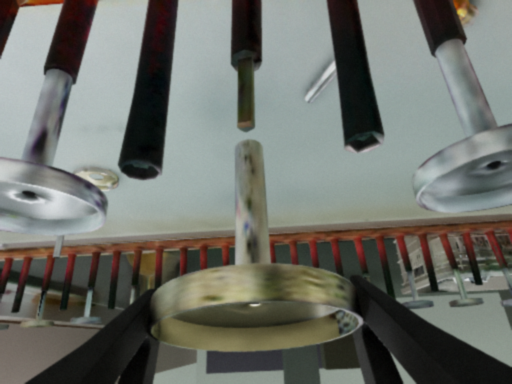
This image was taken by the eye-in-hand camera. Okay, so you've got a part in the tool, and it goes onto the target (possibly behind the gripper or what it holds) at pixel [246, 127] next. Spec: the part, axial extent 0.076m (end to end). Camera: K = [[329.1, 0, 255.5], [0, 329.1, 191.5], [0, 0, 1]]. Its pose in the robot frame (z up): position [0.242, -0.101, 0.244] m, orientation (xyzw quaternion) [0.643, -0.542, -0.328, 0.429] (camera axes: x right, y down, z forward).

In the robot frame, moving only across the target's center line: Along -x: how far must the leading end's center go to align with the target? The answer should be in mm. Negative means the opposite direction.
0.4
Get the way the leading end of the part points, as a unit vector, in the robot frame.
[-0.17, -0.04, -0.98]
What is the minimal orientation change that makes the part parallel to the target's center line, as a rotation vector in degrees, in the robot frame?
[2, -10, 0]
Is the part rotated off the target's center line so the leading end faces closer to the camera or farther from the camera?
farther
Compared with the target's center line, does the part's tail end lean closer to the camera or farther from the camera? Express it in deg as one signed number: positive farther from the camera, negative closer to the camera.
-10
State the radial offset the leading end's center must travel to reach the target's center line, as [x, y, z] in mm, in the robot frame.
[-0.4, 0.8, 0.0]
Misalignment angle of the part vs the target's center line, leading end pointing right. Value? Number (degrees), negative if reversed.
0
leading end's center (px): (248, 149)
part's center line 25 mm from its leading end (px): (250, 196)
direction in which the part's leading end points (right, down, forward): [-0.04, -0.82, 0.57]
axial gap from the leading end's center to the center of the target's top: 11.9 mm
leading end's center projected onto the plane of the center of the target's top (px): (247, 126)
